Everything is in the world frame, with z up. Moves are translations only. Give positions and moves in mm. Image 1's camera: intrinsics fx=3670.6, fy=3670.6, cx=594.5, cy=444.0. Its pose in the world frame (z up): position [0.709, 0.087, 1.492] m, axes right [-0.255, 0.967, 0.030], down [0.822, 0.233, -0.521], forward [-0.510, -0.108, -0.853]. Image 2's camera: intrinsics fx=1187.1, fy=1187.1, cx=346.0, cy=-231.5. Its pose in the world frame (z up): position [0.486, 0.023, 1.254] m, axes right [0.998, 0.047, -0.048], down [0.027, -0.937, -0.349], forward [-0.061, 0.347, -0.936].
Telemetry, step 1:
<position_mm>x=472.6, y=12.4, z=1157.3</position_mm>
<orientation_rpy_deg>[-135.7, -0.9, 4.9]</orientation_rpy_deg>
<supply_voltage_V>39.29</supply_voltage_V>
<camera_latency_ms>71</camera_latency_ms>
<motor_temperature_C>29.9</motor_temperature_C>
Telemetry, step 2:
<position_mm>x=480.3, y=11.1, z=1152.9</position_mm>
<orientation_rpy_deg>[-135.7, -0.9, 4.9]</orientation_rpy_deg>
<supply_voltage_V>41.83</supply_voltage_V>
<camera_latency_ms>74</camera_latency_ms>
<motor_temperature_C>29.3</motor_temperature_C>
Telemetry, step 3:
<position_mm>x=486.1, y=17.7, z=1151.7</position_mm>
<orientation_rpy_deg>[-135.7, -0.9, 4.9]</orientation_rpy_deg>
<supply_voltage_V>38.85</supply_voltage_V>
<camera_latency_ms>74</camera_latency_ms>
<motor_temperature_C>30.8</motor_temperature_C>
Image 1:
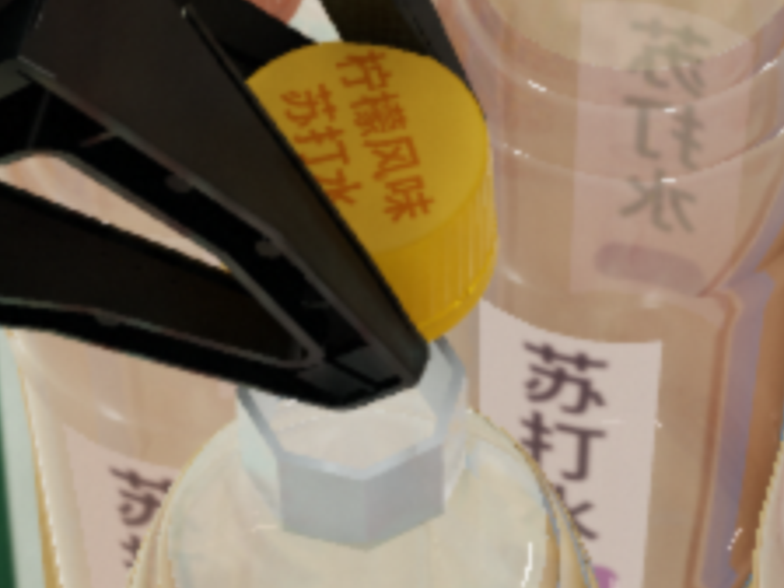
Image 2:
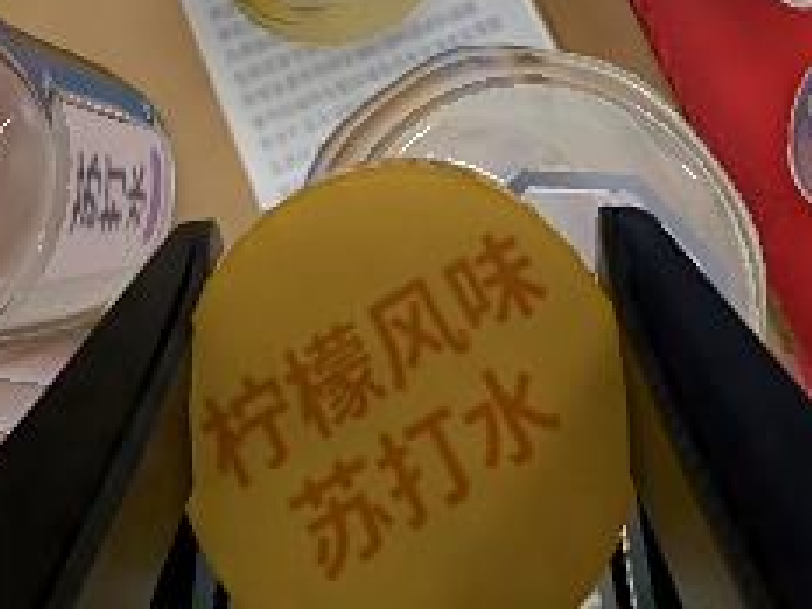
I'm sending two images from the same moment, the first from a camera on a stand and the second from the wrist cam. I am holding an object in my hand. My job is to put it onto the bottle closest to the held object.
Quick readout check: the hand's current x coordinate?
486.1
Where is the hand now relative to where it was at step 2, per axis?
x=5.8, y=6.6, z=-1.2
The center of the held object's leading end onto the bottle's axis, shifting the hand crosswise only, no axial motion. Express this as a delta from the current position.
x=14.6, y=3.3, z=0.0
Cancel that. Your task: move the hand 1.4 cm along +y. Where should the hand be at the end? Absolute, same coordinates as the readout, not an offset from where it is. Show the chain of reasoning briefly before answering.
Now at x=486.1, y=17.7, z=1151.7
Move by x=0.0, y=14.0, z=0.0
x: 486.1 + 0.0 = 486.1
y: 17.7 + 14.0 = 31.7
z: 1151.7 + 0.0 = 1151.7
=> x=486.1, y=31.7, z=1151.7
